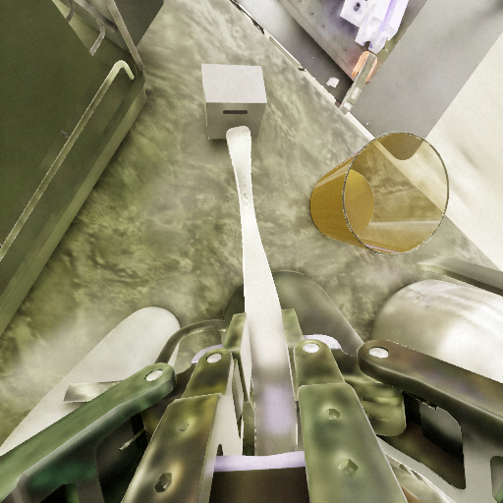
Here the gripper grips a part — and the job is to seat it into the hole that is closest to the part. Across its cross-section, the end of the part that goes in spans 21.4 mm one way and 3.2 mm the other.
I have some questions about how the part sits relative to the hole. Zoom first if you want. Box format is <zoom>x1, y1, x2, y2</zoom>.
<zoom>170, 80, 300, 210</zoom>
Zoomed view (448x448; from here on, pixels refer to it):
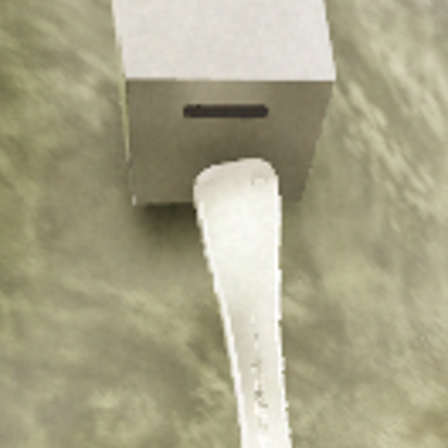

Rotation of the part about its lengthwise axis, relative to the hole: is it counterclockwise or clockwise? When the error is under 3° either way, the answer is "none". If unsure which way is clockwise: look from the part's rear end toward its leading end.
counterclockwise

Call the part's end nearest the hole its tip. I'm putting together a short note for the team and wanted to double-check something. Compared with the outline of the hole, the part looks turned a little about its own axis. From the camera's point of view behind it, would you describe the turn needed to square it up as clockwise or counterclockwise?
Clockwise

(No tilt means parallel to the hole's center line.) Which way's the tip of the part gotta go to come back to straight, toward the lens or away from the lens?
Toward

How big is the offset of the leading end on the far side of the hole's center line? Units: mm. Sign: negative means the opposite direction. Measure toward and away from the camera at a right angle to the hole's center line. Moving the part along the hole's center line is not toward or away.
3

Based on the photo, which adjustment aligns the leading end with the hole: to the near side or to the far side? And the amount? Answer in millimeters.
3 mm to the near side

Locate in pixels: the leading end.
(232, 165)

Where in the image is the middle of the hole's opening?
(226, 111)

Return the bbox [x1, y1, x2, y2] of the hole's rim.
[182, 104, 268, 118]

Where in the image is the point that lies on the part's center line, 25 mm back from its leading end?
(240, 225)

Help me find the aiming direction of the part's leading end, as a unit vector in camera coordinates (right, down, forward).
[-0.11, -0.87, 0.48]

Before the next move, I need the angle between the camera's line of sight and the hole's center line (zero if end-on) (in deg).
48.4

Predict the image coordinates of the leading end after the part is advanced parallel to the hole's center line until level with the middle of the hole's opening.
(226, 119)

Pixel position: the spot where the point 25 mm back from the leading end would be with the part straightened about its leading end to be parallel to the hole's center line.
(245, 251)
